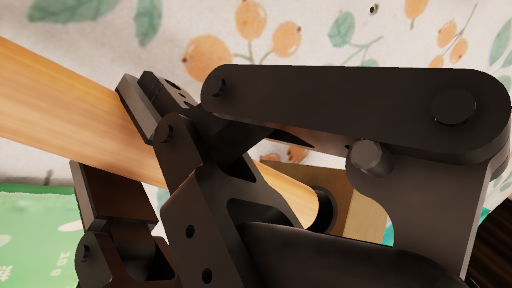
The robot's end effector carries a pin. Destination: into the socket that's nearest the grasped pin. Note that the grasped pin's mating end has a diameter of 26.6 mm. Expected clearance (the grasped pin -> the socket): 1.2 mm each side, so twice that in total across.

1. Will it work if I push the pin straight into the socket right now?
Not yet. Tilt the pin's back end 2 degrees towards the camera, pivoting on its leading end. Then guide it straight in.
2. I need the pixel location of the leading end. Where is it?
(300, 208)
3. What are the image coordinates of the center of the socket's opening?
(311, 213)
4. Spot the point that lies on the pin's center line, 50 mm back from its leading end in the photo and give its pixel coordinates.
(236, 182)
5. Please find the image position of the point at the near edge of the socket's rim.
(331, 221)
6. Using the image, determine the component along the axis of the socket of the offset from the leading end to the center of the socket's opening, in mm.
11.7 mm
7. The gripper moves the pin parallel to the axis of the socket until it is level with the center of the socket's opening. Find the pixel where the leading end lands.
(311, 212)
